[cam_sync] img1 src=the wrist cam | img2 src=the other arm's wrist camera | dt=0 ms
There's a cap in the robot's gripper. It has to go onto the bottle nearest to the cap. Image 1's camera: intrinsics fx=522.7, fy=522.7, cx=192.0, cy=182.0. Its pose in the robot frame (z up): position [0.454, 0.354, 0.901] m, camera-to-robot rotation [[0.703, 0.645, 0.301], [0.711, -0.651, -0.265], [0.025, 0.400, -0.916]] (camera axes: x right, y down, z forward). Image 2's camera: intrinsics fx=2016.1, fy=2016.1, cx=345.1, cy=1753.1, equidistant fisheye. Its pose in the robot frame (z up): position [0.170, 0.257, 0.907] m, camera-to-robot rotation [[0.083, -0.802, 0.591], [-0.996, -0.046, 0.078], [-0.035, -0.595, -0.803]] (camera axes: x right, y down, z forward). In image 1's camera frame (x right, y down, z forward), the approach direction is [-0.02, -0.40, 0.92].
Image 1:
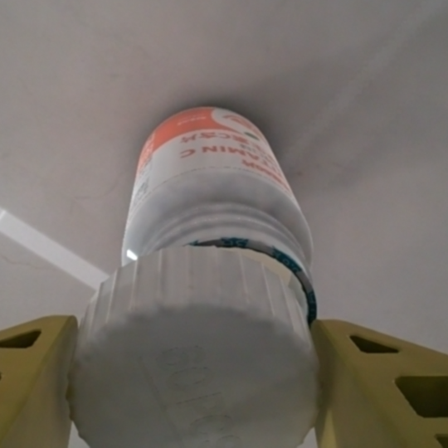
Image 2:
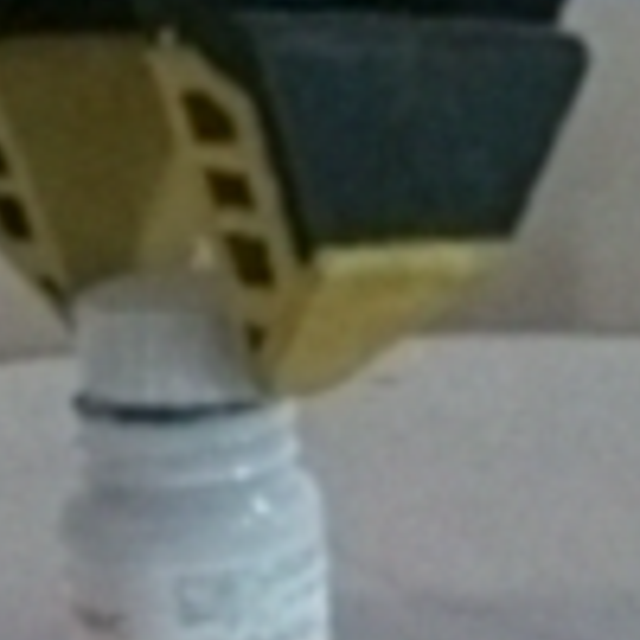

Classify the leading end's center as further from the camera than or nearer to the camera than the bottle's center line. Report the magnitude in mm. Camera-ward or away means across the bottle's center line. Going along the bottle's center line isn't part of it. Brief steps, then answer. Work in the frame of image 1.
Image 1: leading end at [193, 340], bottle at [225, 320]
Image 2: leading end at [211, 374], bottle at [179, 390]
Let g be the gap along the axis, d the offset away from image 1's camera, and s the offset to the right in image 1
s ≈ -6.4 mm
In image 1 it looks 2.9 mm out along the axis: 0.62 g + 0.78 d + 0.04 s = 2.9
In image 2 it looks 2.2 mm out along the axis: 0.97 g + 0.16 d + 0.19 s = 2.2
Solving: g = 3.3 mm, d = 1.4 mm
=> 1.4 mm further

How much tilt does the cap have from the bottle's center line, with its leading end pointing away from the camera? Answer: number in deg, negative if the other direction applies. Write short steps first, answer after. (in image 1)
Leading end at [193, 340]
10 mm back along its center line: [194, 381]
If it were straight, that would be at [195, 380]
The difference has a component of 0.8 px further from the camera
At about 4.52 px/mm, that's 0.8 / 4.52 = 0.2 mm
Its tail end leans asin(0.2 / 10) = 1° that way, so its leading end points nearer to the camera
=> -1

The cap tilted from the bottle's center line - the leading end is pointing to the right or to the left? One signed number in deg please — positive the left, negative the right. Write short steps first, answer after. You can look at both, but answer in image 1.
Leading end at [193, 340]
10 mm back along its center line: [194, 381]
If it were straight, that would be at [195, 380]
The difference has a component of 0.7 px to the left
At about 5.91 px/mm, that's 0.7 / 5.91 = 0.1 mm
Its tail end leans asin(0.1 / 10) = 1° that way, so its leading end points to the right
=> -1

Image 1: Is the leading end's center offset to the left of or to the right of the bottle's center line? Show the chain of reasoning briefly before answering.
Leading end at [193, 340], bottle at [225, 320]
Gap along the axis ≈ 3.3 mm
Pushed straight on, it lands at [193, 328]
Its miss has a component of 33.2 px to the left
Scale that way ≈ 5.21 px/mm
Offset = 33.2 / 5.21 = 6.4 mm
=> left
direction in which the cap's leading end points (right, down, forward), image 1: [-0.02, -0.42, 0.91]
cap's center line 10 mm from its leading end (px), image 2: [208, 317]
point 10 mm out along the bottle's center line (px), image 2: [175, 334]
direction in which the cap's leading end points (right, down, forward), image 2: [0.01, 0.60, 0.80]
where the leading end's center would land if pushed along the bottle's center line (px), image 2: [212, 393]
